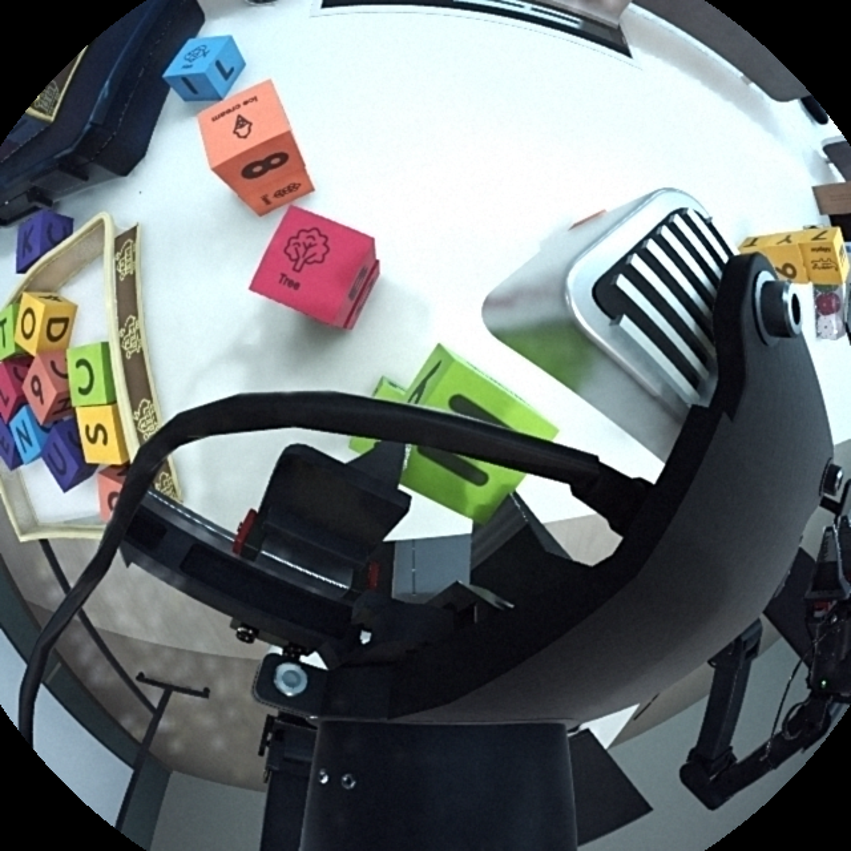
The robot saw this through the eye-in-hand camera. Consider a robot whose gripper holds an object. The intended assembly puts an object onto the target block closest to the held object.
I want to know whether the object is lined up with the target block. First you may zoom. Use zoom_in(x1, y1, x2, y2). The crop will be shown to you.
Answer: zoom_in(330, 270, 610, 550)
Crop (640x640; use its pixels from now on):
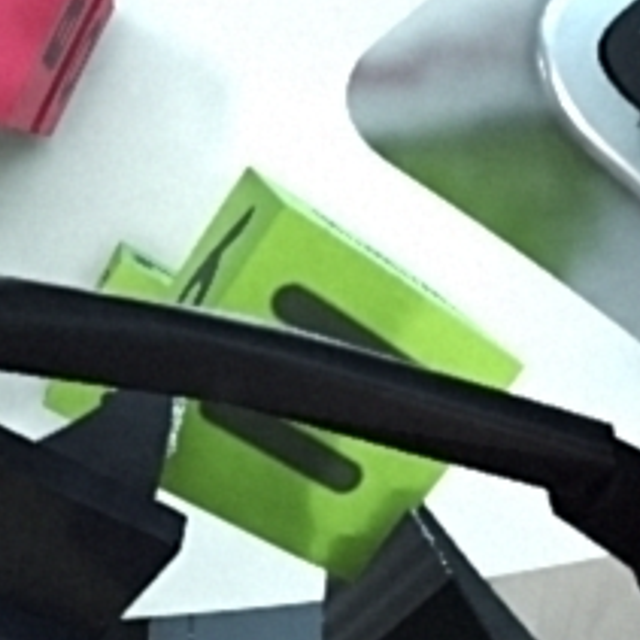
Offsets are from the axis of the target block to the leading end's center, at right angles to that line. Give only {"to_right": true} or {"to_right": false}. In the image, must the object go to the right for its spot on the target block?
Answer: {"to_right": false}
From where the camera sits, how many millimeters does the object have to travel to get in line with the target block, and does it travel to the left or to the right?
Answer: 24.8 mm, to the left
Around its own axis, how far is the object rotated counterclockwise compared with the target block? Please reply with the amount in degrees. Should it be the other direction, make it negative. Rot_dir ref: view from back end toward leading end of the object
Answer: -1
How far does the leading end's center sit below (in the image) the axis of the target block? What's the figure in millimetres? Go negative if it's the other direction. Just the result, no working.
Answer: -27.6
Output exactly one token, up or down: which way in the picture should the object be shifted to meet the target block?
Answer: down
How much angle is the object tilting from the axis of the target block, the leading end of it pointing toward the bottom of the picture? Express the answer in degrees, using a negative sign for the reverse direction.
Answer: -6
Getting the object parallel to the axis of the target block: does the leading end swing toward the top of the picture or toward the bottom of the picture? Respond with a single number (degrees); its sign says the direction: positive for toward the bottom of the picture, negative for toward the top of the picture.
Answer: +6
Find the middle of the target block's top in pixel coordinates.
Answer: [155, 373]
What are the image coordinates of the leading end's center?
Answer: [280, 321]
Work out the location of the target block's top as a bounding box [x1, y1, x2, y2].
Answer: [40, 257, 270, 479]
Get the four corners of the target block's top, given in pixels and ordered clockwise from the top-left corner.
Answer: [122, 257], [270, 340], [186, 479], [40, 405]
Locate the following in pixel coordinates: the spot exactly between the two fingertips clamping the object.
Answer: [261, 414]
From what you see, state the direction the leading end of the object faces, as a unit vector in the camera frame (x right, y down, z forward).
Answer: [-0.08, -0.35, 0.94]
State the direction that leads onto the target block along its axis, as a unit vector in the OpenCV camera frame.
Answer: [-0.12, -0.25, 0.96]
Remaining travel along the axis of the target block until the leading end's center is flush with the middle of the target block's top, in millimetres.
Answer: Hard to tell at this size: roughly 44 to 68 mm. A closer look would help.
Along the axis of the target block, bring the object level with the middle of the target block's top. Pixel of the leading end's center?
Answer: [240, 277]
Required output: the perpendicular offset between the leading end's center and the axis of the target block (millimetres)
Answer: 37.2 mm
